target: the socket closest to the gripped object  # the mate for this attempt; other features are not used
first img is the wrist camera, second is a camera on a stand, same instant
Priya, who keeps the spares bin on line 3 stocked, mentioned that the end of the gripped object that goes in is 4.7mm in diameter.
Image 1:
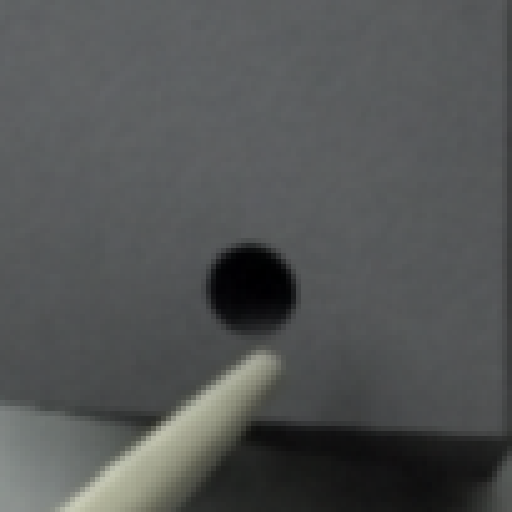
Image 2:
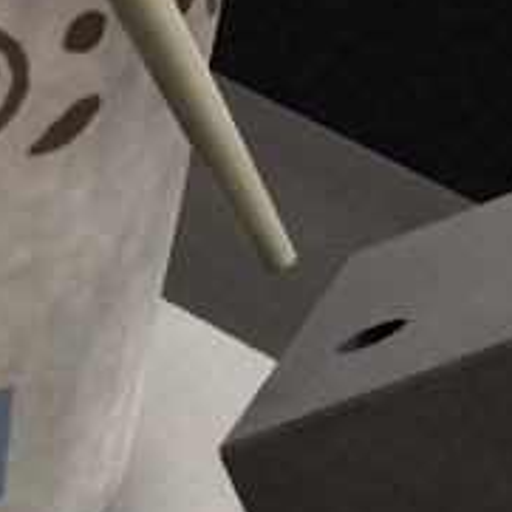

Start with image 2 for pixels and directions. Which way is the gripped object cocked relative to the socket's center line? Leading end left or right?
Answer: right
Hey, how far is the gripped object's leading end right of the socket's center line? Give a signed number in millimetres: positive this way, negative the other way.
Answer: -4.3
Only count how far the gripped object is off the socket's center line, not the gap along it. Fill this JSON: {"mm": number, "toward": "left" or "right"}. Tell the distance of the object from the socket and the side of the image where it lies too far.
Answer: {"mm": 4.3, "toward": "left"}
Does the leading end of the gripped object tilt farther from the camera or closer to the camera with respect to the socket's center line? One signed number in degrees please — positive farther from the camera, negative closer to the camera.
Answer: -7
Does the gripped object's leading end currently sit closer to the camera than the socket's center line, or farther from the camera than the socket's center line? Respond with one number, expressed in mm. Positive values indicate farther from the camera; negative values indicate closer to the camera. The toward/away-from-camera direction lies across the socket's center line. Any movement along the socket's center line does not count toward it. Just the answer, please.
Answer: -2.2
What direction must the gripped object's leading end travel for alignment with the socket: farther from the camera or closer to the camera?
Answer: farther
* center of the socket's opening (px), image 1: (251, 290)
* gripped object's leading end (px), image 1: (267, 369)
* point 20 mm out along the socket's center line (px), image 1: (173, 357)
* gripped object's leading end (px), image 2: (283, 268)
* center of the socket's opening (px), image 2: (370, 336)
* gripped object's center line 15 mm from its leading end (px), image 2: (198, 106)
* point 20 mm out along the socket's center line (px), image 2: (273, 117)
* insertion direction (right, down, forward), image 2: [0.40, 0.91, 0.15]
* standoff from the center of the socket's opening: 8.6 mm
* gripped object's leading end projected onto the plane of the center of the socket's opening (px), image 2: (325, 362)
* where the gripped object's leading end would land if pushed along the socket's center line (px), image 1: (298, 340)
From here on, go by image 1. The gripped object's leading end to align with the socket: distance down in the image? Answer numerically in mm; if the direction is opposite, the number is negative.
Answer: -3.3
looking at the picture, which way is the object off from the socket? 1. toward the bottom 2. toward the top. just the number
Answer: 1
